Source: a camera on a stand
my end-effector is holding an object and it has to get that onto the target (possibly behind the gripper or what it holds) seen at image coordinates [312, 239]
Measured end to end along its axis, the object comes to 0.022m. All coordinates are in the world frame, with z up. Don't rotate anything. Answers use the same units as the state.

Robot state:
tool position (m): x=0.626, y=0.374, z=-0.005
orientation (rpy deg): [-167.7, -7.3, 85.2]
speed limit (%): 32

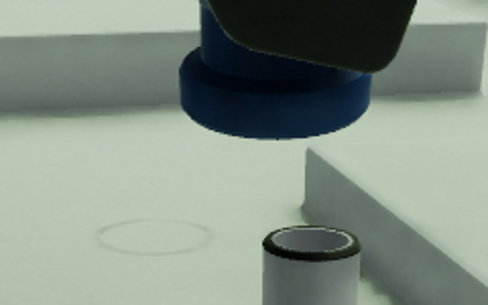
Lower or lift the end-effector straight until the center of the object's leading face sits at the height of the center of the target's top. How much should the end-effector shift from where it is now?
x=0.000, y=0.000, z=-0.011
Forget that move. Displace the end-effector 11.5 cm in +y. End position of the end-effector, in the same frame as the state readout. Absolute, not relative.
x=0.626, y=0.489, z=-0.005
